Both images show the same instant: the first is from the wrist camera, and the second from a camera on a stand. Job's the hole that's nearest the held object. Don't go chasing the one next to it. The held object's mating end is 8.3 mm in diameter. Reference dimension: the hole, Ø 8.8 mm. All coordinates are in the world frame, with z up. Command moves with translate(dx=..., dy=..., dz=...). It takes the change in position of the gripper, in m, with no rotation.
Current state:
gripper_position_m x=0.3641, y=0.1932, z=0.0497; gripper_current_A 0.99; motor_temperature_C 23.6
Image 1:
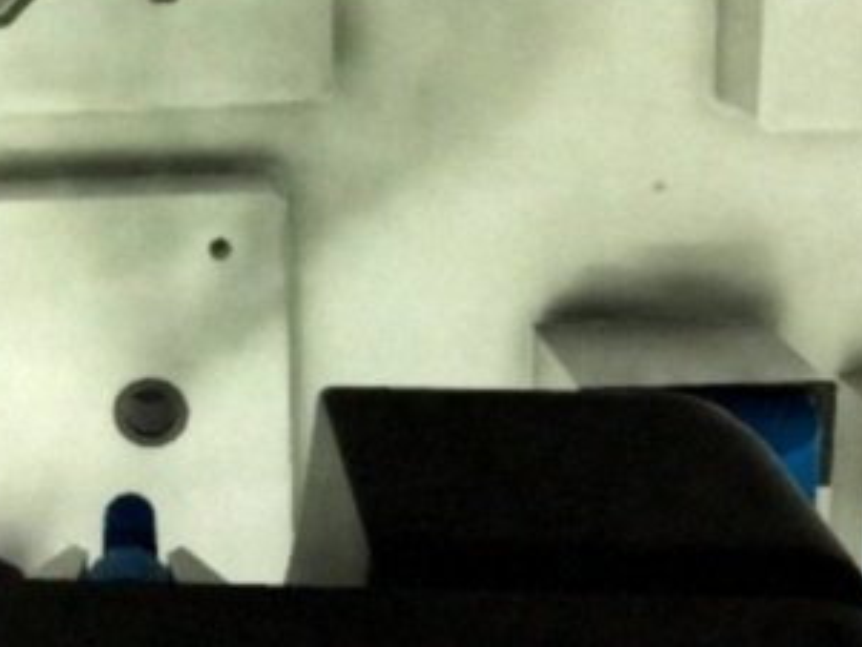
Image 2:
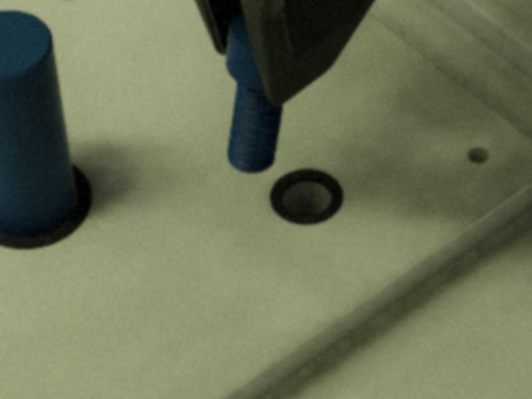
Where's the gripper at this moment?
x=0.3641, y=0.1932, z=0.0497
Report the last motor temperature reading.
23.6 C
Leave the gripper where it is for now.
translate(dx=0.0000, dy=0.0000, dz=0.0000)
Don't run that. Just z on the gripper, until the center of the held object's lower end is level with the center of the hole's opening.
translate(dx=0.0000, dy=0.0000, dz=-0.0139)
